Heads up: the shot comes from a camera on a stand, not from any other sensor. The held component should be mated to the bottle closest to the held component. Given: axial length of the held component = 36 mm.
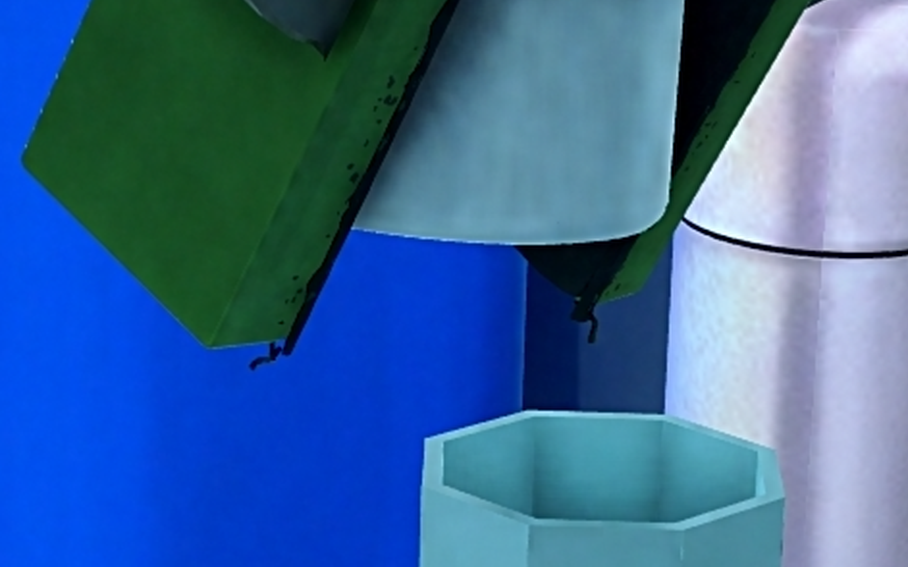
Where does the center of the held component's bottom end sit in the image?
[436, 202]
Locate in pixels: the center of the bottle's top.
[603, 466]
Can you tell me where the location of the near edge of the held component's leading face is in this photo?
[430, 244]
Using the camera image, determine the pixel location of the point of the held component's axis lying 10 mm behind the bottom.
[448, 71]
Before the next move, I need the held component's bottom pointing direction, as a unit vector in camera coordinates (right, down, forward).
[-0.10, 0.96, 0.26]
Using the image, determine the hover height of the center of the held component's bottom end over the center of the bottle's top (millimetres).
18.8
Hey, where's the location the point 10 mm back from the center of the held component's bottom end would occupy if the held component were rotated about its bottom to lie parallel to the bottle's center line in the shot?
[440, 72]
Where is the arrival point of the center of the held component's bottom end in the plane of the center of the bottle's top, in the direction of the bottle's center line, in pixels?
[430, 437]
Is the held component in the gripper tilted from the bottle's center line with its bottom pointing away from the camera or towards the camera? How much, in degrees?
5.1° towards
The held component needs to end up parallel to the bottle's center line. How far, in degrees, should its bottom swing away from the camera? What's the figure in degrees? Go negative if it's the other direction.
+5.1
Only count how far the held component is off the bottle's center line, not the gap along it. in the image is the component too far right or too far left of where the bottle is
too far left
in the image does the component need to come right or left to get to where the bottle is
right
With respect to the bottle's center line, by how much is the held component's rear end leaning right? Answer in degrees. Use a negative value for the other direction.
+3.2
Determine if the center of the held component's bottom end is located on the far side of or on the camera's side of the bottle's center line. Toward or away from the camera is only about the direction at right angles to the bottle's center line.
far side
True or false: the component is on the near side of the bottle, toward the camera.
False
